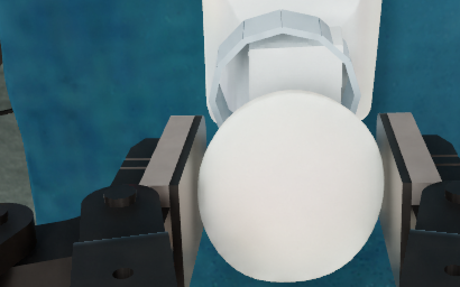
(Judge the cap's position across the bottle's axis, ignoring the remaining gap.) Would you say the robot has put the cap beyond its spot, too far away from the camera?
Yes

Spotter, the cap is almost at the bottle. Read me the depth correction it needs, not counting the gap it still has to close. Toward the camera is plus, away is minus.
+13.6 mm

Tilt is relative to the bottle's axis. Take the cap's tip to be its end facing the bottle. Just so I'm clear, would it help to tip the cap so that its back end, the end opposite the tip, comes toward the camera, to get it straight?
No

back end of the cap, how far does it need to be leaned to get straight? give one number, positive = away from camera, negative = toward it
+22°

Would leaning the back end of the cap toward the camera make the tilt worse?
Yes
